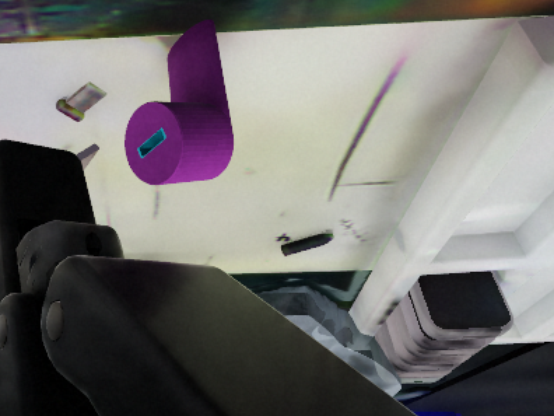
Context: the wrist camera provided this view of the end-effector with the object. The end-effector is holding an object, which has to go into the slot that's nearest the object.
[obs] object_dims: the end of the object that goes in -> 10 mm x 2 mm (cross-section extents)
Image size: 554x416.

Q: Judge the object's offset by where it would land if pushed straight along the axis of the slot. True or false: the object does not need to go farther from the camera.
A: False

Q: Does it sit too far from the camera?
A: No.

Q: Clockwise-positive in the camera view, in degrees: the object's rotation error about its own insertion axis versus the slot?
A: -9.6°

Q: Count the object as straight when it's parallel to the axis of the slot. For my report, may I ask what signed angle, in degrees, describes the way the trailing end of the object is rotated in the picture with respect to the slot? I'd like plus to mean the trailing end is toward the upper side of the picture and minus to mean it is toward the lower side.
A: -19.1°

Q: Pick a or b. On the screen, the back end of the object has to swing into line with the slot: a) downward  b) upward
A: b

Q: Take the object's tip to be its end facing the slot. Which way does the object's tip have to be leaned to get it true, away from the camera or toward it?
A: Toward

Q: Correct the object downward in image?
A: No

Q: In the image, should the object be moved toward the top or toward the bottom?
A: Top
